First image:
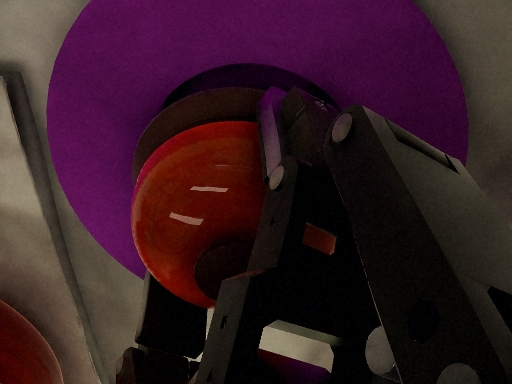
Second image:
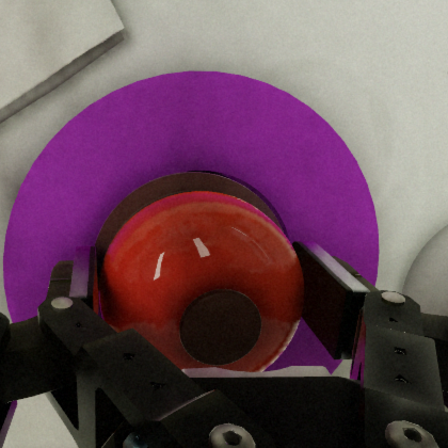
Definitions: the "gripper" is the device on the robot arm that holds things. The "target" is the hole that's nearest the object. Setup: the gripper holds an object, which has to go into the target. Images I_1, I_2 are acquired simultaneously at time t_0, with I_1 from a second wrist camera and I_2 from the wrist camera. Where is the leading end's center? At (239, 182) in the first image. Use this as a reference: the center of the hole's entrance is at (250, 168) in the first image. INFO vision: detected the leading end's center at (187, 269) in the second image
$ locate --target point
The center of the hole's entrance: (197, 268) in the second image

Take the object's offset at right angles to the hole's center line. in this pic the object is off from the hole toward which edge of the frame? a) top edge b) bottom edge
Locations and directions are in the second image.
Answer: a
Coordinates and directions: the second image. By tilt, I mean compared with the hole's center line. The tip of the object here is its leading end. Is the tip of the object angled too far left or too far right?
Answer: Too far right
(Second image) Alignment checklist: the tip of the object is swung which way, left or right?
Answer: right
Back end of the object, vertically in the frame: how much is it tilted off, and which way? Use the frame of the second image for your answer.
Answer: 6°, down
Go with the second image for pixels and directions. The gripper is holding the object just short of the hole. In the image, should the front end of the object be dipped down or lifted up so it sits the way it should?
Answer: down
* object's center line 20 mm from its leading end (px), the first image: (235, 220)
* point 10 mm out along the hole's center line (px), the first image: (247, 182)
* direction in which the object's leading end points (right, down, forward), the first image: [0.02, -0.60, 0.80]
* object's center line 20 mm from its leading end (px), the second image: (199, 291)
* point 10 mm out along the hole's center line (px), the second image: (204, 276)
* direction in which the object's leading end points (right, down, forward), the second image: [-0.04, -0.26, 0.97]
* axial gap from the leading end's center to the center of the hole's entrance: 4.1 mm
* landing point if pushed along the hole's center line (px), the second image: (184, 266)
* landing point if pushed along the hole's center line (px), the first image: (240, 176)
